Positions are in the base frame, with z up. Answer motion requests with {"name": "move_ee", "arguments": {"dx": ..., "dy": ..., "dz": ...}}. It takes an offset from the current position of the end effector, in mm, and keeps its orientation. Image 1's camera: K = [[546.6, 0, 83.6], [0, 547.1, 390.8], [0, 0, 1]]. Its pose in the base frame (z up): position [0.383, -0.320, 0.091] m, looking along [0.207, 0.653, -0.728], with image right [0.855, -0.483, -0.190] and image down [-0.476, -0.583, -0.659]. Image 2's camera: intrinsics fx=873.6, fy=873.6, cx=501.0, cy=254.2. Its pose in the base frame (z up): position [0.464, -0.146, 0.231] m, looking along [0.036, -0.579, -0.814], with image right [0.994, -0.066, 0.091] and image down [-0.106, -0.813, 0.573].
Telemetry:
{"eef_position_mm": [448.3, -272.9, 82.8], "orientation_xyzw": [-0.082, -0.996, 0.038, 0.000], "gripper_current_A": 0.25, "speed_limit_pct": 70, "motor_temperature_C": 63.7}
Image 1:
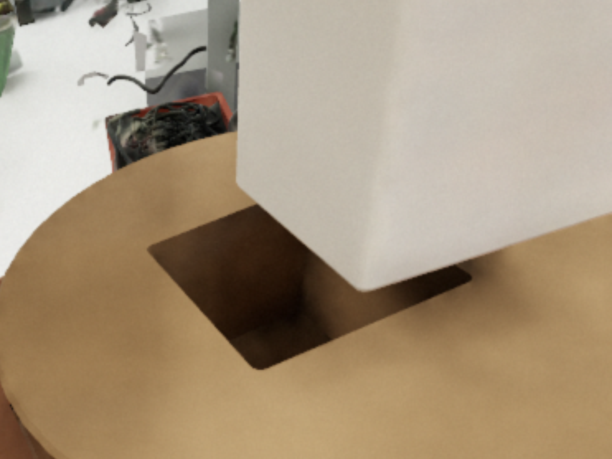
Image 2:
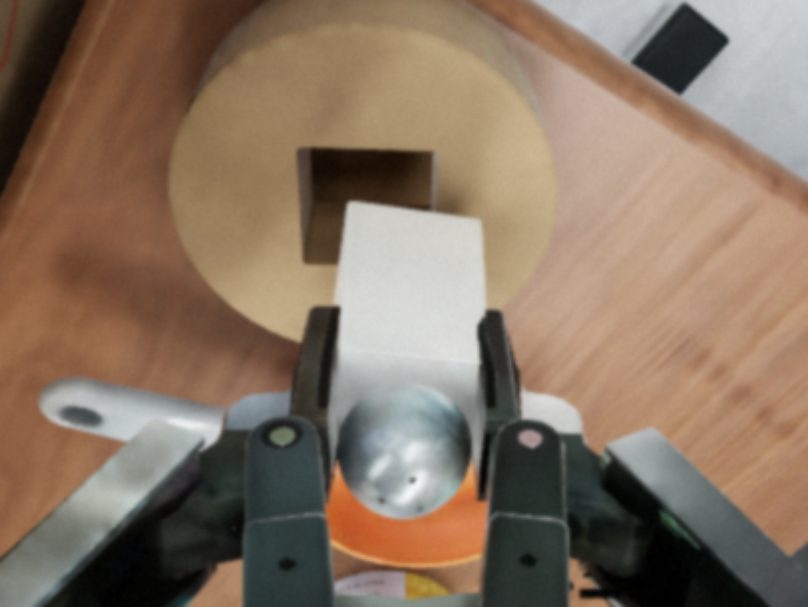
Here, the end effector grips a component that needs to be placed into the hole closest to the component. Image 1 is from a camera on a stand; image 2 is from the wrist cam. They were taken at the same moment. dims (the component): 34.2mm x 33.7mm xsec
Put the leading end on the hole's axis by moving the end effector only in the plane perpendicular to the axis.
{"name": "move_ee", "arguments": {"dx": -8.3, "dy": 10.7, "dz": 0.0}}
